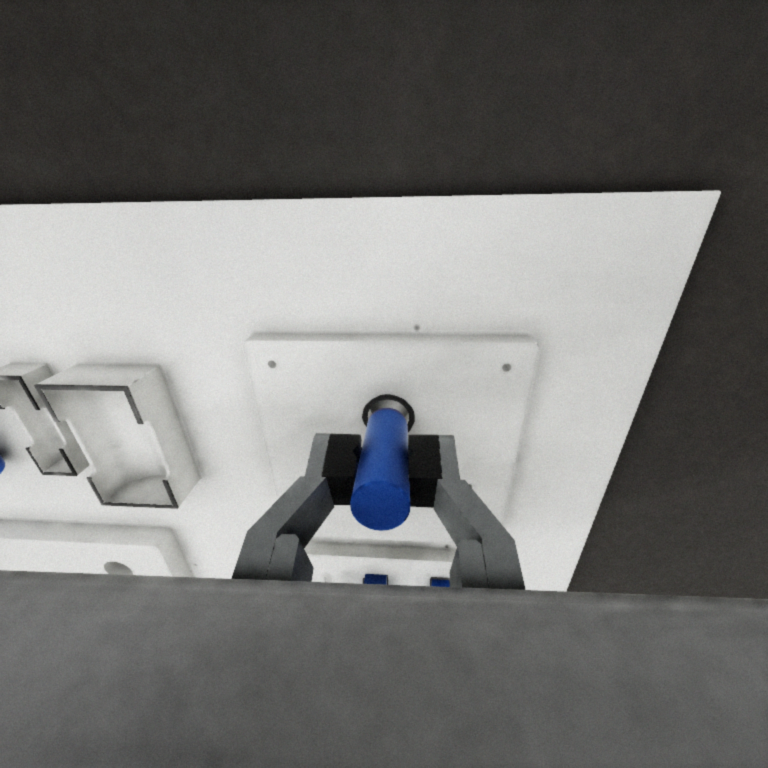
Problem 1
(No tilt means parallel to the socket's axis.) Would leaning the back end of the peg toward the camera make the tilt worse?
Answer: Yes
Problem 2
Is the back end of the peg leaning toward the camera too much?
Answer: Yes
